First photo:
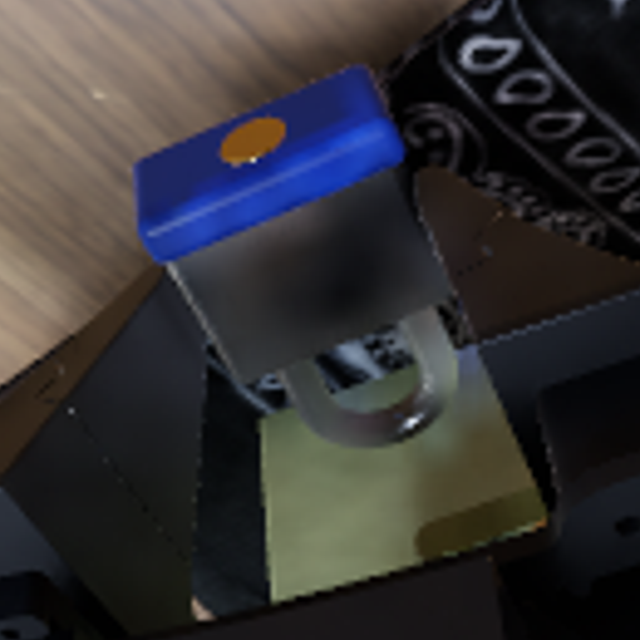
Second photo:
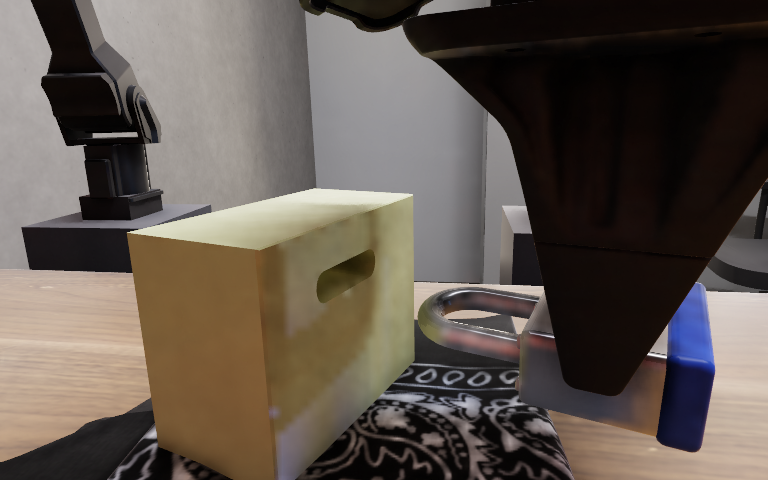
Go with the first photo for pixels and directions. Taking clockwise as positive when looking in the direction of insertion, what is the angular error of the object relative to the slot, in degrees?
-6°
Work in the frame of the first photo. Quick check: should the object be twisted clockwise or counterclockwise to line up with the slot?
clockwise
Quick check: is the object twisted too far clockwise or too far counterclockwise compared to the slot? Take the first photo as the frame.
counterclockwise
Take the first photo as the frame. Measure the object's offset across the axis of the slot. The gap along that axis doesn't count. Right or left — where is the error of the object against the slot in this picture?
Left
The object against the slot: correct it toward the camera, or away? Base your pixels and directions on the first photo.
toward the camera
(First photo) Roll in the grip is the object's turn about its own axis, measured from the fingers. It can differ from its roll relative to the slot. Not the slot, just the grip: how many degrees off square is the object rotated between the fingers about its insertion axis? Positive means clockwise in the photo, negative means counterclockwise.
-8°
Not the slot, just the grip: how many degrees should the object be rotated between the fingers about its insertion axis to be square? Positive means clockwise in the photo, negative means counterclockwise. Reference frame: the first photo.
8°
